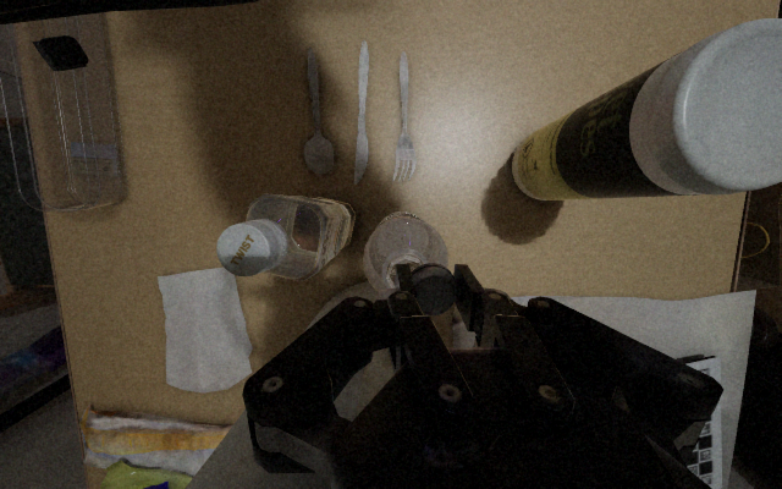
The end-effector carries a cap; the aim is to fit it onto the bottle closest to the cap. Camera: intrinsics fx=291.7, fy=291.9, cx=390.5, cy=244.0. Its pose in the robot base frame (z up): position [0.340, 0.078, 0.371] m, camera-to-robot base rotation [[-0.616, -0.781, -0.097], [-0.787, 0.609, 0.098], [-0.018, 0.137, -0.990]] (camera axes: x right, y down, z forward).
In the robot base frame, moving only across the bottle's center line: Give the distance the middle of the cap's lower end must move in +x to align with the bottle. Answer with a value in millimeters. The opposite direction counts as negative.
+12
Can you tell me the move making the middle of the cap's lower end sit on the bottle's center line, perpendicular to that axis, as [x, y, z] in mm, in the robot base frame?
[12.2, 8.0, 0.0]
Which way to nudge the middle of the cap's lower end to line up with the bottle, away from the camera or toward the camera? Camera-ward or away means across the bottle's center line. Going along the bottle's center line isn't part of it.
Toward
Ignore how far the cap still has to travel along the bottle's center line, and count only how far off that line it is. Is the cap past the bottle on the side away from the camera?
Yes
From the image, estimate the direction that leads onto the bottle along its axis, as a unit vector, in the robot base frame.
[0.00, 0.00, -1.00]
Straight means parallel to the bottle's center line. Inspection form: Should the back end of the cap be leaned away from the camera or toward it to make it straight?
The back end should be leaned 11° toward the camera.
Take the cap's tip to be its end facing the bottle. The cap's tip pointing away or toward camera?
toward
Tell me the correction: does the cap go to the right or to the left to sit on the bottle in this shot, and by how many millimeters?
To the left, 12 millimeters
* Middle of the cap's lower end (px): (430, 286)
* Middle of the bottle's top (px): (406, 276)
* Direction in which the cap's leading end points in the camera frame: [-0.04, -0.31, 0.95]
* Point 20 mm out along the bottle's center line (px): (408, 285)
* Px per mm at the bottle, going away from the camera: 1.6
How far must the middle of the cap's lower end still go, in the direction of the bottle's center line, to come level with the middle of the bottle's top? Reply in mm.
Unclear from nearly end-on: probably 0 to 17 mm. A look from the side would settle it.
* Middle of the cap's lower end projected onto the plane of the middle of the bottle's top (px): (429, 284)
